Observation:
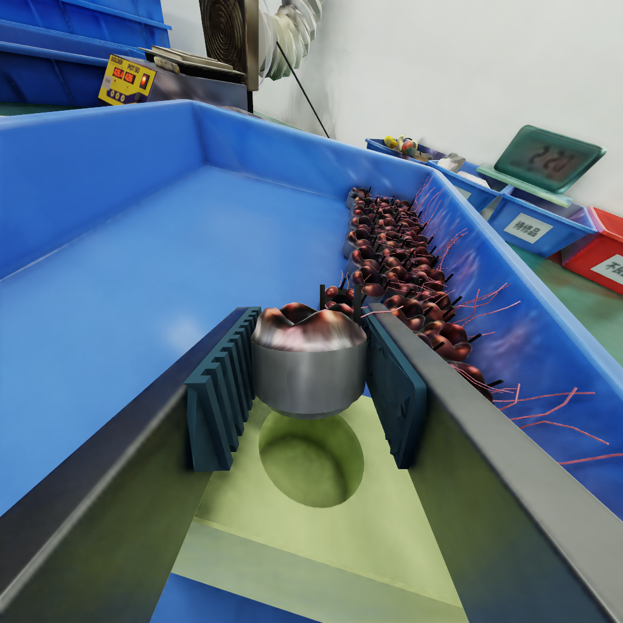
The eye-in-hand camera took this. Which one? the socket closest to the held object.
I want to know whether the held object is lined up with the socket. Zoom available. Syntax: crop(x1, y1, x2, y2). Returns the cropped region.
crop(100, 263, 460, 623)
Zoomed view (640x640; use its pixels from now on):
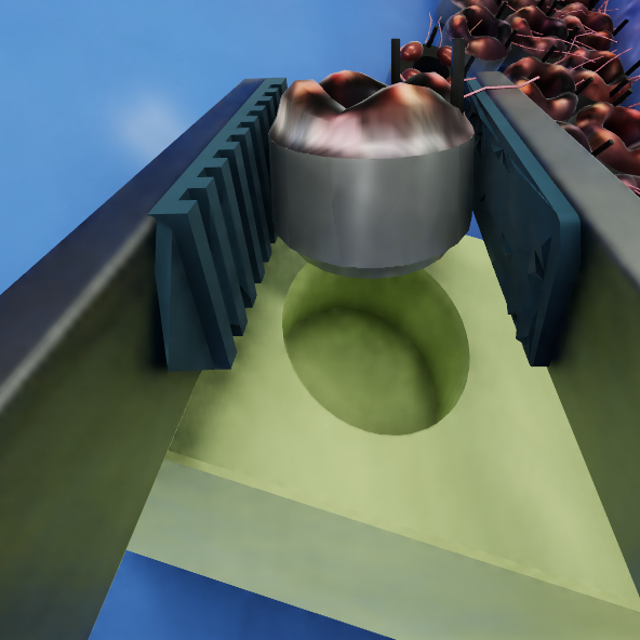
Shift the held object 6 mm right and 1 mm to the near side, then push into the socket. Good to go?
No. Swing the held object's back end 17° right and 6° to the near side, pivoting on its leading end. Then make that move, and guide it straight in.
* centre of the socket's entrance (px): [377, 317]
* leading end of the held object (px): [372, 224]
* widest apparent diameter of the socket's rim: 206 px
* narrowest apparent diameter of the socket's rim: 169 px
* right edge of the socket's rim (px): [469, 357]
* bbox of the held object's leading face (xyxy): [289, 190, 455, 280]
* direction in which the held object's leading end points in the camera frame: [0.01, 0.99, 0.14]
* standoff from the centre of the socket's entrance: 19 mm
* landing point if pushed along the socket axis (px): [349, 300]
